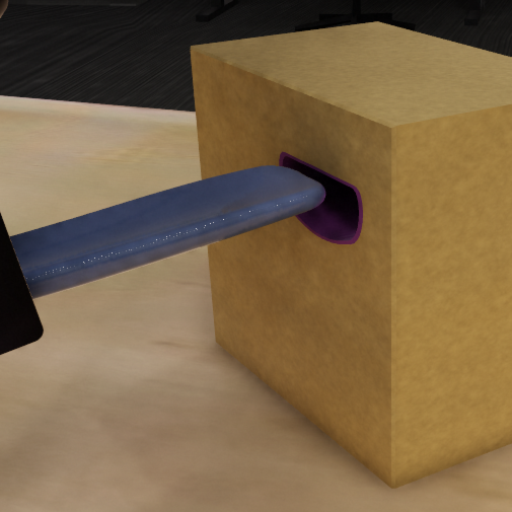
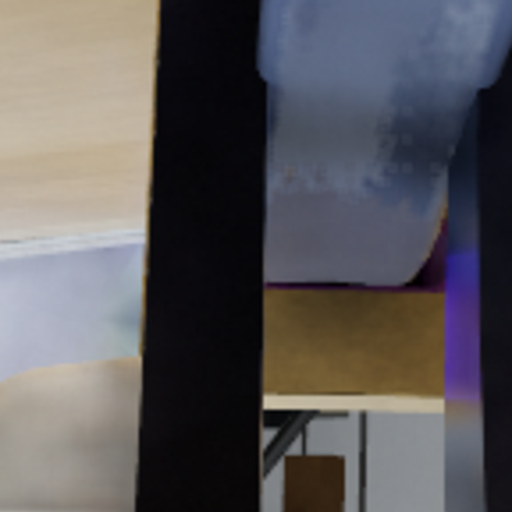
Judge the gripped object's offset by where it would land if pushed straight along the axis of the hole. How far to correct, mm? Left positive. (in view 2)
-1.1 mm
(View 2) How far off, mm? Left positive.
1.1 mm
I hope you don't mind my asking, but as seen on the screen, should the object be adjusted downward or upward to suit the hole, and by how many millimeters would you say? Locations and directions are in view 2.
Upward, 4.0 mm
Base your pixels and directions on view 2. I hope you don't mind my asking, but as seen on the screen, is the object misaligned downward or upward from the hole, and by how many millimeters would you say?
Downward, 4.0 mm
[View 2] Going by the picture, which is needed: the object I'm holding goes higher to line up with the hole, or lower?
higher
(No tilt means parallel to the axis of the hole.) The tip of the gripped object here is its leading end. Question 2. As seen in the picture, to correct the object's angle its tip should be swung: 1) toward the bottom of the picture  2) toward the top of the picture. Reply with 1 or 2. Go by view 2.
2
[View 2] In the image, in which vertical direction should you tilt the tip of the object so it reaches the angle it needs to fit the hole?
Up
